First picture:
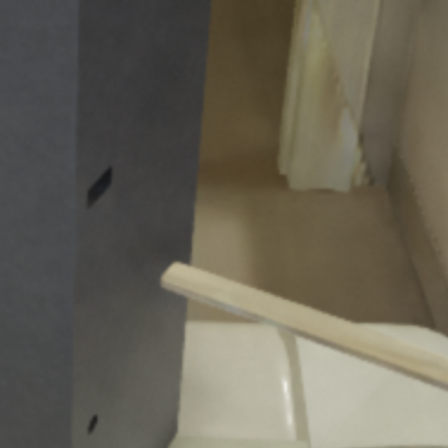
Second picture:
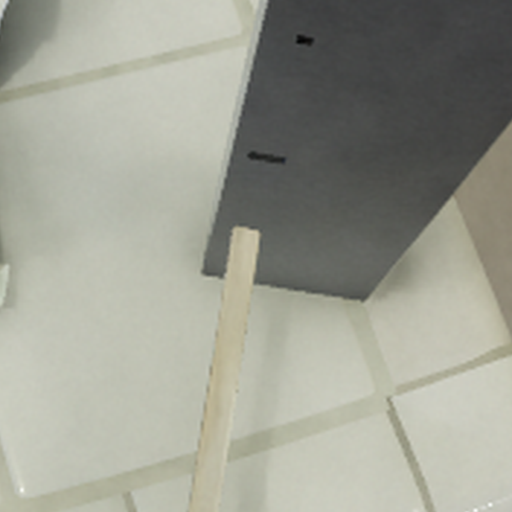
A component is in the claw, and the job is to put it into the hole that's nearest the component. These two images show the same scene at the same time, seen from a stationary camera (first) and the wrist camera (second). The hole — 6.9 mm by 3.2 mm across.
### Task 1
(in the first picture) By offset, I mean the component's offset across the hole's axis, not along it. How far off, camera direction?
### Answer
5 mm too far from the camera.
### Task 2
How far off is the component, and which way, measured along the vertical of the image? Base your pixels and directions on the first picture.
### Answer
8 mm toward the bottom
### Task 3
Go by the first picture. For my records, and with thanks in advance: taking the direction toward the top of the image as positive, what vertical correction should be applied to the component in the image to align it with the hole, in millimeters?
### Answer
+8 mm
